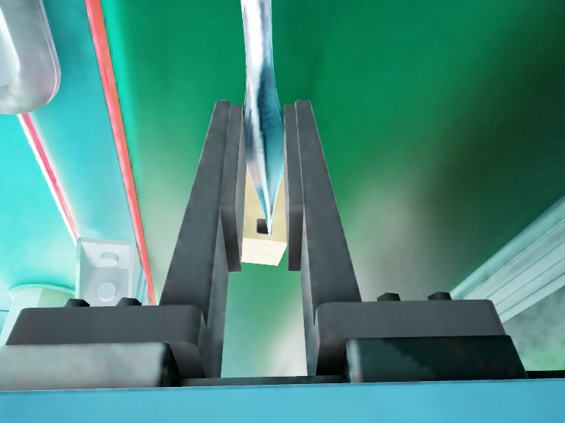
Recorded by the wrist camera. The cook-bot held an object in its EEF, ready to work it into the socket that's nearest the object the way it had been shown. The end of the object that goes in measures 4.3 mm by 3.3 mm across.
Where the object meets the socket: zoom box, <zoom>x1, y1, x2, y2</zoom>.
<zoom>220, 180, 320, 280</zoom>
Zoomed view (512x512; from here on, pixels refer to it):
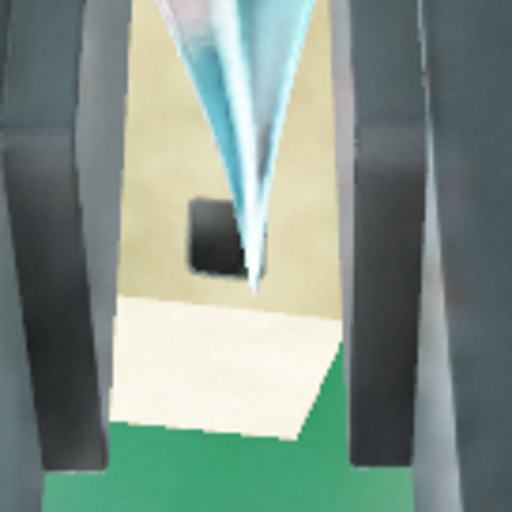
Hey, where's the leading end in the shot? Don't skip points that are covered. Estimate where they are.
[252, 277]
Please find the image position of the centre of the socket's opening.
[226, 239]
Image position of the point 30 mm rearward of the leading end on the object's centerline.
[239, 51]
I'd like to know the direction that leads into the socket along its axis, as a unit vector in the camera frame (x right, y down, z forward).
[-0.21, 0.55, 0.81]
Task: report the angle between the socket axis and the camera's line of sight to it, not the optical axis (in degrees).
33°
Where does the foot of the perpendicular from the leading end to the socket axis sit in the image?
[243, 188]
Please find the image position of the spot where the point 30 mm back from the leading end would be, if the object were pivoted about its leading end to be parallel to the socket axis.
[336, 53]
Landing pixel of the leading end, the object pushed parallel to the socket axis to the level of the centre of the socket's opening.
[234, 326]
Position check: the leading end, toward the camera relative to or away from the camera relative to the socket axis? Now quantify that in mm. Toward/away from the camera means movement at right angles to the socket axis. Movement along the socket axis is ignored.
Toward, 7.7 mm
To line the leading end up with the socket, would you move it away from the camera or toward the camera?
Away
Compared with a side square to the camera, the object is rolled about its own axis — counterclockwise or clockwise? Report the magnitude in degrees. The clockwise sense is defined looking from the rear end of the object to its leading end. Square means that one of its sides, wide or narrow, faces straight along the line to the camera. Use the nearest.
Counterclockwise, 8°
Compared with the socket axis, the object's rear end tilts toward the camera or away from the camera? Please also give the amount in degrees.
Toward, 4°
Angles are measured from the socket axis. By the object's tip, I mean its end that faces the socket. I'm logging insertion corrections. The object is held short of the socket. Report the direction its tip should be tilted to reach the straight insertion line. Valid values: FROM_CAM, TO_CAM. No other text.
TO_CAM
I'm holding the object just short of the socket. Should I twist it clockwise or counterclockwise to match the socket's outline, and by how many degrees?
Clockwise, 11 degrees.
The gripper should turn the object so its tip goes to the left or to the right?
So the tip goes to the left.
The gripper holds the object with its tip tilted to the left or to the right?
The tip is tilted to the right.
